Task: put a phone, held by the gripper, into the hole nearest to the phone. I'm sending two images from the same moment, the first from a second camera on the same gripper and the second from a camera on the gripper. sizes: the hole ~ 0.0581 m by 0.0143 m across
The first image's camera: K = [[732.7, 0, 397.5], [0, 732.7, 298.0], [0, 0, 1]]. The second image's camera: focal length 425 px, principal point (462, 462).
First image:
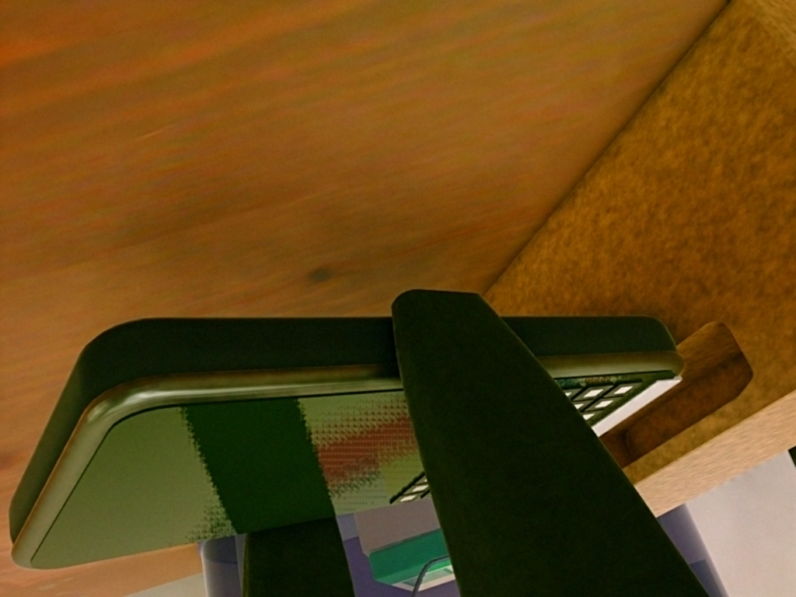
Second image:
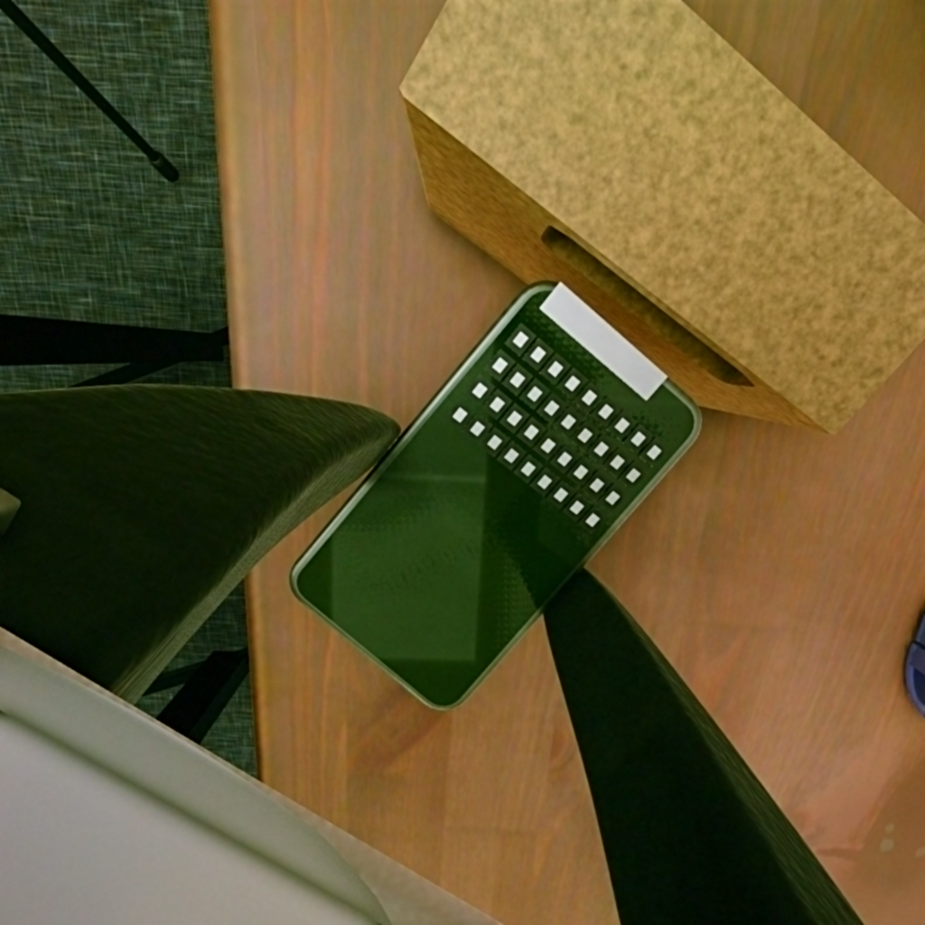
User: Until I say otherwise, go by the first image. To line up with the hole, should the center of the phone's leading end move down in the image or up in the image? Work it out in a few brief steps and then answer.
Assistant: Leading end at (599, 405), hole at (637, 417)
Gap along the axis ≈ 7.0 mm
Pushed straight in, it lands at (624, 402)
Its miss has a component of 16.7 px up in the image
Scale that way ≈ 4.91 px/mm
Offset = 16.7 / 4.91 = 3.4 mm
So: down
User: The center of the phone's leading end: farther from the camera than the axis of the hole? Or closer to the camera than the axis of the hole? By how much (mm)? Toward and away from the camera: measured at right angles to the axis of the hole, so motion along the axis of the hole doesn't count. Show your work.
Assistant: The first image: leading end at (599, 405), hole at (637, 417)
The second image: leading end at (624, 342), hole at (646, 311)
Let g be the gap along the axis, d the offset away from the first image's camera, and s the offset downward in the first image
s ≈ -3.4 mm
In the first image it looks 7.0 mm out along the axis: 0.71 g + 0.7 d + 0.01 s = 7.0
In the second image it looks 0.3 mm across the axis (right is positive): 0.8 d + 0.6 s = 0.3
Solving: g = 7.0 mm, d = 2.9 mm
So: 2.9 mm farther
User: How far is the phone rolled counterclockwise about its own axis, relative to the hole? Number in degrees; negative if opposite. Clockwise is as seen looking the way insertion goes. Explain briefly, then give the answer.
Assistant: Across its leading end, its midline runs from (587, 381) to (610, 429)
Matched to the hole, that would run from (587, 380) to (610, 430)
So it's rolled about 0°
So: 0
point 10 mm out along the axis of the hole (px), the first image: (600, 422)
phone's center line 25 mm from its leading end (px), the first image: (503, 416)
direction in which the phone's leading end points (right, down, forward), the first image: [0.86, -0.01, 0.51]
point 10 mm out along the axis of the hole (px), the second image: (617, 349)
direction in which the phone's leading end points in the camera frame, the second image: [0.61, -0.78, -0.16]
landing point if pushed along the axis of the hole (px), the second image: (643, 317)
